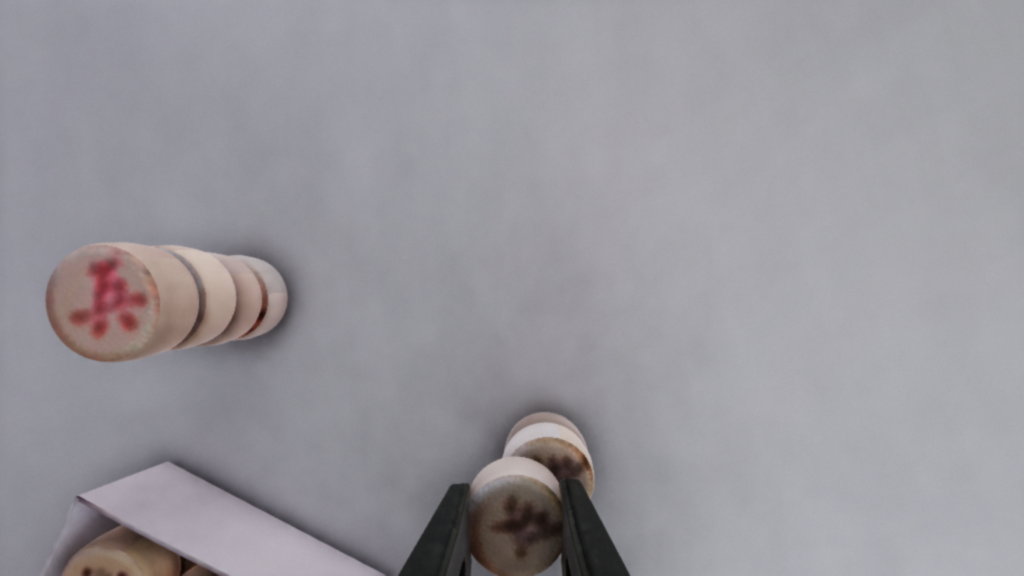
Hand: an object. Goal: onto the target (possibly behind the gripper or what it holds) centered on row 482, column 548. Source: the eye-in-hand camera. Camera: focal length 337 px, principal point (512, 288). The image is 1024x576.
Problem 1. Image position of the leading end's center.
(515, 502)
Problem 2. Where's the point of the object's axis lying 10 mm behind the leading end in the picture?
(515, 528)
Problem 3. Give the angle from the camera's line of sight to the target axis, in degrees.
33°
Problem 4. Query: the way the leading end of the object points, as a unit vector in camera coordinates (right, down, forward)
[0.02, 0.01, 1.00]
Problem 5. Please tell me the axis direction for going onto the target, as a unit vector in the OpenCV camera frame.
[0.02, -0.04, 1.00]
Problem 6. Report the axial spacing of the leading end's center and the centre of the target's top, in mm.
1.7 mm
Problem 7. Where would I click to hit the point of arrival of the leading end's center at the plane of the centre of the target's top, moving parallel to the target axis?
(515, 498)
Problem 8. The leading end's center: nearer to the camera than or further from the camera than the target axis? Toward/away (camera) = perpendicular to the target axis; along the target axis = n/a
Further
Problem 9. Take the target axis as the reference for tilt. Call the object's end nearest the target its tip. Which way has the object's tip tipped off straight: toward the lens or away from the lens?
Away from the lens, by 3°.
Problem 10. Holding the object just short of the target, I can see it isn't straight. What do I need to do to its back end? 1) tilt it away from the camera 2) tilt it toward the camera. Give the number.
1
